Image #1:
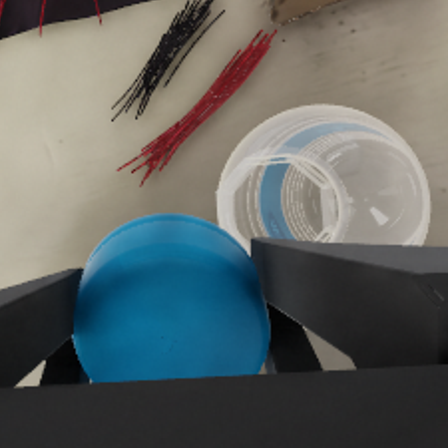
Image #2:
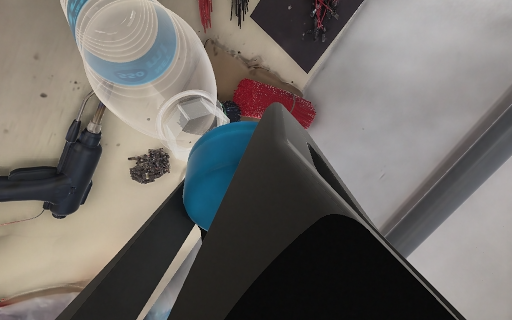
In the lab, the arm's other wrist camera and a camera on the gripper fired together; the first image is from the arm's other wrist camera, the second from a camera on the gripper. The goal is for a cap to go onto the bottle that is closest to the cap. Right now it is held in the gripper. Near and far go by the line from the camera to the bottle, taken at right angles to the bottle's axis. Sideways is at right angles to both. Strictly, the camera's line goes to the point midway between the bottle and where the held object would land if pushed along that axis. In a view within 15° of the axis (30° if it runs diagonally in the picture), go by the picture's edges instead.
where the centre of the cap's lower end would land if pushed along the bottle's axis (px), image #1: [228, 271]
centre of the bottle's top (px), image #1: [270, 210]
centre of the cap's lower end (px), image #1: [169, 296]
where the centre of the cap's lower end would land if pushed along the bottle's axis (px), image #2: [194, 104]
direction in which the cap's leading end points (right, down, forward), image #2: [-0.06, -0.68, 0.73]
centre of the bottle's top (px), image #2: [203, 139]
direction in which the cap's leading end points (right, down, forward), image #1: [0.08, -0.27, 0.96]
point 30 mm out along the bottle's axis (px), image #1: [234, 216]

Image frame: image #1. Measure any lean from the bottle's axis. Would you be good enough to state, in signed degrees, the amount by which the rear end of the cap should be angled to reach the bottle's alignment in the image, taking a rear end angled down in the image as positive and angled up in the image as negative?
-25°

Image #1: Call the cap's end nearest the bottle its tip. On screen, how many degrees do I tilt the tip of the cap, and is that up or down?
25°, down

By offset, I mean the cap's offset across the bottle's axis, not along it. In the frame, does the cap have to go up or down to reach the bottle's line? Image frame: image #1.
It has to go up in the frame.
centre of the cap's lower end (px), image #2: [245, 166]
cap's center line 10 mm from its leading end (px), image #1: [169, 325]
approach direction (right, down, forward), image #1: [0.45, 0.04, 0.89]

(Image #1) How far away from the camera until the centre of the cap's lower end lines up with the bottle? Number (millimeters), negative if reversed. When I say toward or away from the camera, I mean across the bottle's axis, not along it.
-14

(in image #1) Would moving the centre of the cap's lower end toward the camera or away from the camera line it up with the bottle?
toward
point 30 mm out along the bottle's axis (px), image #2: [238, 186]

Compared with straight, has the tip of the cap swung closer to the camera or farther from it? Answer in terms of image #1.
farther

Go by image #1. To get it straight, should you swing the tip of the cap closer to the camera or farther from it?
closer

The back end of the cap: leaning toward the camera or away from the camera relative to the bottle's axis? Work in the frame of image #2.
toward
